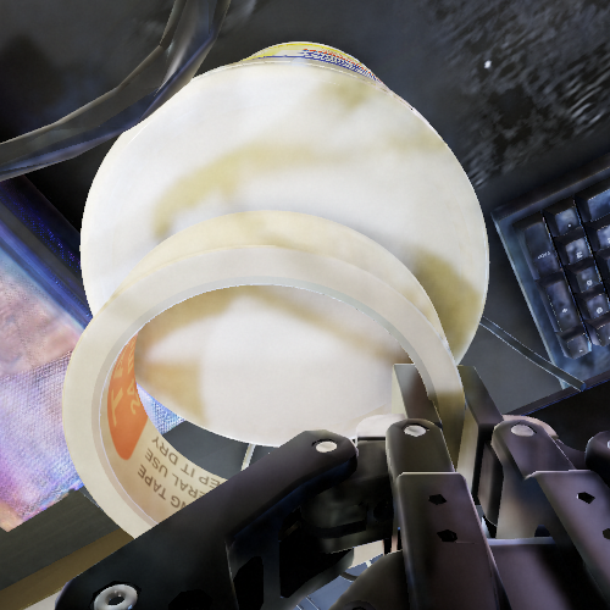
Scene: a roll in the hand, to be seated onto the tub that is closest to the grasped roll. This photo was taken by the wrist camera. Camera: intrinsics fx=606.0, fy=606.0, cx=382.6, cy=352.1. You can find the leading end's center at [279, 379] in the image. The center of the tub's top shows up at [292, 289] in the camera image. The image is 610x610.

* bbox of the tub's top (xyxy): [81, 70, 488, 449]
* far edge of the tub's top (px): [274, 449]
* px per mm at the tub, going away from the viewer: 3.5
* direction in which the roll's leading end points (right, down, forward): [-0.08, -0.48, 0.88]
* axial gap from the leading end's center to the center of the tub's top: 0.0018 m
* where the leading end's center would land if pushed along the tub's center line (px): [280, 376]
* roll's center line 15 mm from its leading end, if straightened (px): [276, 409]
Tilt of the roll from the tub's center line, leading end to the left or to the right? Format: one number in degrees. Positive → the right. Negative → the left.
1
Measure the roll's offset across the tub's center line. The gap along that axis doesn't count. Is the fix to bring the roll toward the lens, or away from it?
Toward the lens, 27.1 mm.
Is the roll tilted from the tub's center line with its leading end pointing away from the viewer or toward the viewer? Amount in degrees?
0°
